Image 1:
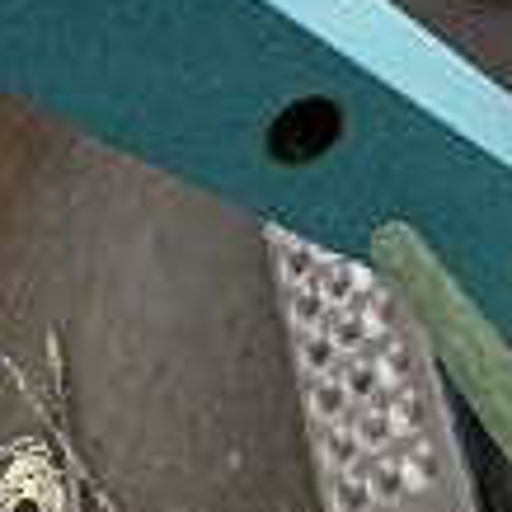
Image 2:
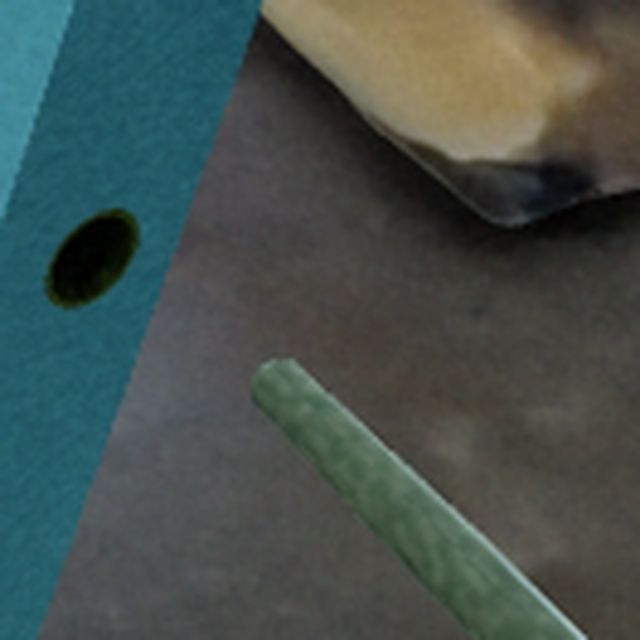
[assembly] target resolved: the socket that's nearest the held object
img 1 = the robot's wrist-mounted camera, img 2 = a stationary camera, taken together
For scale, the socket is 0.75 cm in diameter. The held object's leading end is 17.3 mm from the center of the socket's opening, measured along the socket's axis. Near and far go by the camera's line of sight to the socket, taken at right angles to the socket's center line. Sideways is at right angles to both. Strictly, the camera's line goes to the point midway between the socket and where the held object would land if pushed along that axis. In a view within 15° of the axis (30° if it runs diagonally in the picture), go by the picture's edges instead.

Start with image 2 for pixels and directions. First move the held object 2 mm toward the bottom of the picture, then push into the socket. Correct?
Not yet. Tilt the held object's tail end 3° toward the top of the picture, pivoting on its leading end. Then make that move, and slide it straight in.
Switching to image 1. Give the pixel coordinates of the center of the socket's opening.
(305, 131)
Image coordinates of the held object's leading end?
(384, 232)
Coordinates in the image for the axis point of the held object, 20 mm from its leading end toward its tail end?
(510, 404)
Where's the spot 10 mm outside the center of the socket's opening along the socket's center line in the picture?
(349, 195)
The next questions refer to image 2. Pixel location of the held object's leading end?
(264, 373)
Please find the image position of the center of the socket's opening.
(92, 259)
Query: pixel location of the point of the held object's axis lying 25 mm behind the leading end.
(500, 609)
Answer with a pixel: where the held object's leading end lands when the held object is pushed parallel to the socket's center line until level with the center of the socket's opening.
(112, 237)
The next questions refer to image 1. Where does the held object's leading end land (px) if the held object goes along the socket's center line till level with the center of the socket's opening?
(302, 115)
